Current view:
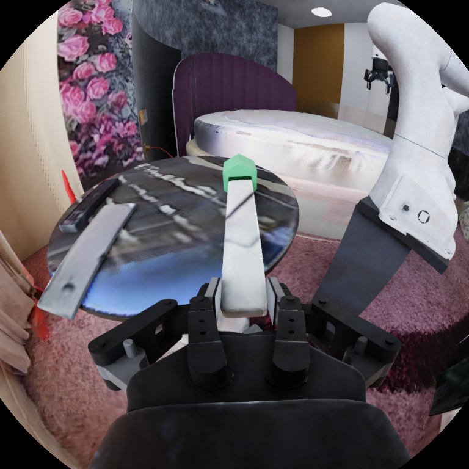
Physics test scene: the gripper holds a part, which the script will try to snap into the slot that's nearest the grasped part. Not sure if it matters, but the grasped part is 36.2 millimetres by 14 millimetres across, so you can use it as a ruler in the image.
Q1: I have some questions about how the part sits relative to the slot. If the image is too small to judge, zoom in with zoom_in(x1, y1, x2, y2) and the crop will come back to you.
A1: zoom_in(180, 160, 280, 260)
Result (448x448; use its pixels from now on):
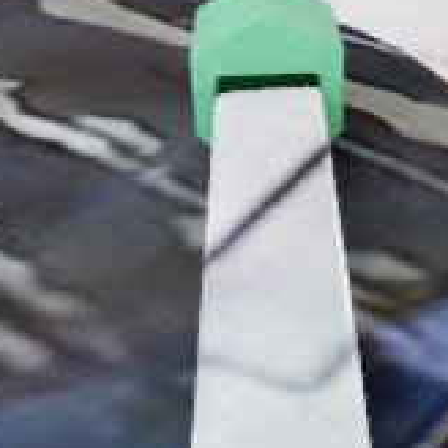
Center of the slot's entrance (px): [268, 94]
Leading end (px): [269, 104]
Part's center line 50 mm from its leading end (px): [272, 179]
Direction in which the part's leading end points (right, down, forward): [0.01, -0.66, 0.75]
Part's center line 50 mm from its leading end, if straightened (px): [273, 175]
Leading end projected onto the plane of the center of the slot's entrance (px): [269, 101]
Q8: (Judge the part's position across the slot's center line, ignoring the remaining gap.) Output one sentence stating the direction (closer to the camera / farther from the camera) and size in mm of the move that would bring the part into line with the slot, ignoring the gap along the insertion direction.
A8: Move it 2.7 mm closer to the camera.
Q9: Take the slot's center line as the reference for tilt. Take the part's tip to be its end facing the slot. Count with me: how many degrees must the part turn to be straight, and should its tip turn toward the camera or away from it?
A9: 2 degrees, away from the camera.
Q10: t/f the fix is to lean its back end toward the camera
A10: true
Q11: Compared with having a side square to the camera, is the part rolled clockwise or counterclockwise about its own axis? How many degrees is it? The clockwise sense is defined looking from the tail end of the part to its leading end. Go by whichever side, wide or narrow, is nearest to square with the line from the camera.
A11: Counterclockwise, 2 degrees
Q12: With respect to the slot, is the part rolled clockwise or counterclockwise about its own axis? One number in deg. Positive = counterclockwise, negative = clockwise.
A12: 2
